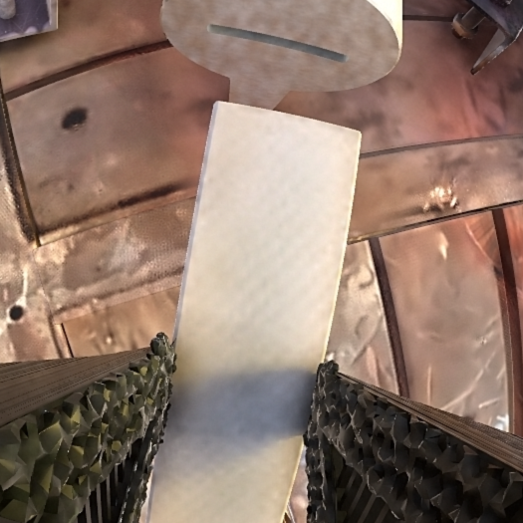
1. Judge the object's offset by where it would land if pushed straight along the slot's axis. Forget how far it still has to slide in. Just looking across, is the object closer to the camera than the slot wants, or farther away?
closer
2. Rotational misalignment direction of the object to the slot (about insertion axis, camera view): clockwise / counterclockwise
counterclockwise
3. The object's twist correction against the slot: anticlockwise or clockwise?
The twist correction is clockwise.
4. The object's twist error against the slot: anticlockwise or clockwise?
The twist error is anticlockwise.
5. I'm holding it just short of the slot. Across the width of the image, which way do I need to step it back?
To the left.
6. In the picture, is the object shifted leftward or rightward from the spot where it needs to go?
It's shifted rightward.
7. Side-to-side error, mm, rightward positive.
5.2 mm
